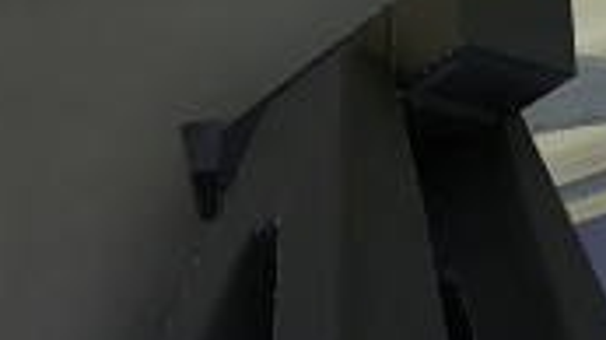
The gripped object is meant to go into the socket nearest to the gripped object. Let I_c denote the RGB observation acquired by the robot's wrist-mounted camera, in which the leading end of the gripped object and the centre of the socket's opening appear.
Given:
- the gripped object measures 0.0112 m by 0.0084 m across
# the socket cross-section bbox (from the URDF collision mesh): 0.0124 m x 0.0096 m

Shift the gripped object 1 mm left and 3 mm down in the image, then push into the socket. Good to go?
Not yet. That move goes the wrong way. Tilt the gripped object's tail end 11° left and 8° down in the image, pivoting on its leading end. Turn it 17° counterclockwise, as seen from its tail end. Shift the gripped object 1 mm left and 3 mm up in the image. Then slide it straight in.

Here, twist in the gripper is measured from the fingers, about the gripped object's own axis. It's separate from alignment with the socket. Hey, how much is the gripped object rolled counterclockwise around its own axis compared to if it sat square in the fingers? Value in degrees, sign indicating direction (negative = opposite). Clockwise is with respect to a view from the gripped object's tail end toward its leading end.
+6

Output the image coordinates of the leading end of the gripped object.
(269, 184)

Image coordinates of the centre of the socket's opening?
(250, 163)

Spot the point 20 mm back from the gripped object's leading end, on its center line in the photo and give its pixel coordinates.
(387, 102)

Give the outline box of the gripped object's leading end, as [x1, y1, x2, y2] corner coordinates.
[215, 130, 321, 237]

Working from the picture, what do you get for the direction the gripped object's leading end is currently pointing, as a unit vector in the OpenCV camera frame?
[-0.56, 0.39, 0.73]

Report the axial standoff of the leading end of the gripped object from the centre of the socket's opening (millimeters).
4

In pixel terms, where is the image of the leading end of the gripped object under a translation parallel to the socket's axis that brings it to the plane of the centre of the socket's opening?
(255, 195)

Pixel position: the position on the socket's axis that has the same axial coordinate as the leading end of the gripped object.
(265, 152)
